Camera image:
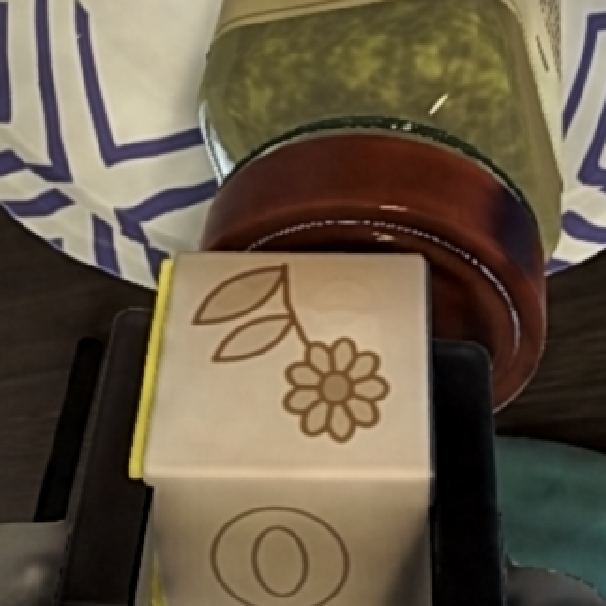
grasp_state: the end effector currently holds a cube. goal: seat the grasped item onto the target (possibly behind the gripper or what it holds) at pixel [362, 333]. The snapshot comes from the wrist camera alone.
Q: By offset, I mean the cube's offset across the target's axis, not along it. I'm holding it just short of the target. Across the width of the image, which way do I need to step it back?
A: To the right.

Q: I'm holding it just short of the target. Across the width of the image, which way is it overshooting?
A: To the left.

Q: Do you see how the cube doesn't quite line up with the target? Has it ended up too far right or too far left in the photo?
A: It's ended up too far left.

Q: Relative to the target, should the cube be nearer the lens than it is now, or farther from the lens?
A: Farther

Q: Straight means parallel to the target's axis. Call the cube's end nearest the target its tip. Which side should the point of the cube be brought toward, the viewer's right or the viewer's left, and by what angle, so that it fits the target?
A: The viewer's right, 4°

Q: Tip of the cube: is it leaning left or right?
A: Left.

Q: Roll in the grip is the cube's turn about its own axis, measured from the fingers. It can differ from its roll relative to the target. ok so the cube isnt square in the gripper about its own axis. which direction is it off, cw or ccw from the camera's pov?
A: ccw

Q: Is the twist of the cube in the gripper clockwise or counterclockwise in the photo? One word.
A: counterclockwise

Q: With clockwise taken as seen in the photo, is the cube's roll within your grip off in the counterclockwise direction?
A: Yes
